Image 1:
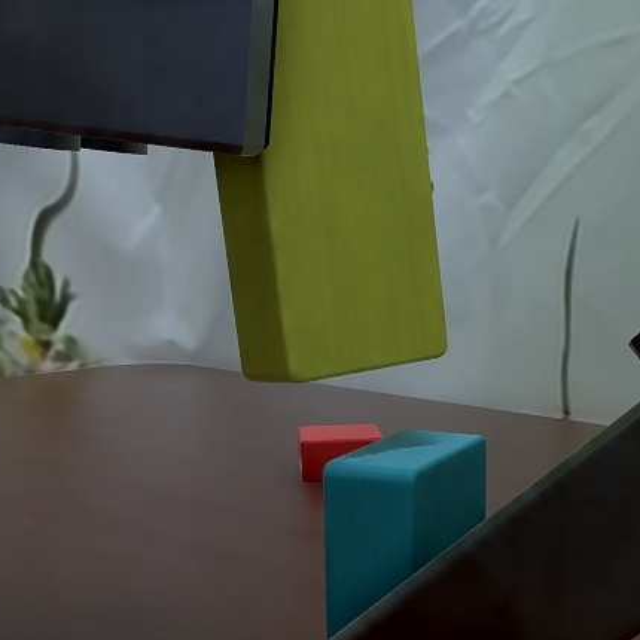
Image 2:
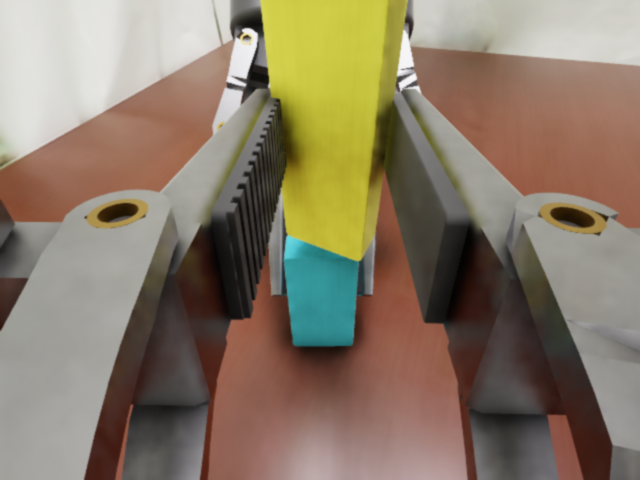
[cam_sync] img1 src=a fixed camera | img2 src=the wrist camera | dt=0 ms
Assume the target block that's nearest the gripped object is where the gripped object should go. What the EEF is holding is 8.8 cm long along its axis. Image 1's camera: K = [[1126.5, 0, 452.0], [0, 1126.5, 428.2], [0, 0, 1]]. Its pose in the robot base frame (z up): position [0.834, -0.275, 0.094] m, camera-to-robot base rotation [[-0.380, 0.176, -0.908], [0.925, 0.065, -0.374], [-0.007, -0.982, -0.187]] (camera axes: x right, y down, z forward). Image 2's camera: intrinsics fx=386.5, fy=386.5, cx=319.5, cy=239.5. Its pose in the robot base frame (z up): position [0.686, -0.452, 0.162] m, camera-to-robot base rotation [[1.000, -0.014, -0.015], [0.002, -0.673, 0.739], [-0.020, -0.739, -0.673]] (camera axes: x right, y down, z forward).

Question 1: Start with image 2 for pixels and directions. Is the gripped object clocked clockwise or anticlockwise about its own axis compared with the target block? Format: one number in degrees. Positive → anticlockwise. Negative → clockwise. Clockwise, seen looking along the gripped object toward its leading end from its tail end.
-27
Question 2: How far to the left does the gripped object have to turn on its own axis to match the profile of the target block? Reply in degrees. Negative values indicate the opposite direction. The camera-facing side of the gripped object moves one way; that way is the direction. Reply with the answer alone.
-27
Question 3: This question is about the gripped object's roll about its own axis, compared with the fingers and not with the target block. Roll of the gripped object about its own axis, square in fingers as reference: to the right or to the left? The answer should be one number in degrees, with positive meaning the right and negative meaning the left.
-25
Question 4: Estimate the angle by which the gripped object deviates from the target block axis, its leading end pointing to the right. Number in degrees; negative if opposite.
0
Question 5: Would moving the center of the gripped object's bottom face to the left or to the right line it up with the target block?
left
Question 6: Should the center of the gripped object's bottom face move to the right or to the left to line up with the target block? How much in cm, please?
left, 0.3 cm
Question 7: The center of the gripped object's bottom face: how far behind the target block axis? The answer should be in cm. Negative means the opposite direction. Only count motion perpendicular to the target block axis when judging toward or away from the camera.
-0.8
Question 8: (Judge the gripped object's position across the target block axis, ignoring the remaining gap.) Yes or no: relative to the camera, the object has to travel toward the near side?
No
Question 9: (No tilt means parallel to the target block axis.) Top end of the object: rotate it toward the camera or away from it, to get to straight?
Away
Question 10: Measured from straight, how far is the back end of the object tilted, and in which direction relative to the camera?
6°, toward the camera
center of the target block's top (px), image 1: [409, 447]
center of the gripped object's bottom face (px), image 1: [348, 369]
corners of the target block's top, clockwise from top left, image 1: [320, 462], [404, 427], [488, 433], [415, 470]
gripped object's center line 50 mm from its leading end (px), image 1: [306, 15]
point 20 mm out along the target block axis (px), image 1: [407, 312]
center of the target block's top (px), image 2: [321, 245]
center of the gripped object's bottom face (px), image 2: [330, 236]
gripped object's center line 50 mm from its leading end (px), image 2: [331, 104]
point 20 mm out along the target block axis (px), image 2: [320, 203]
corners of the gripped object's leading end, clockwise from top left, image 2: [303, 212], [375, 237], [360, 263], [285, 235]
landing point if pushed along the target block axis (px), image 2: [330, 259]
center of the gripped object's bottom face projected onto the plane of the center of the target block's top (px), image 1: [350, 447]
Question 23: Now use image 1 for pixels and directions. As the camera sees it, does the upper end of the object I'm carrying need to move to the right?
Yes
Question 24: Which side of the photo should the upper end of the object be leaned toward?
The right.
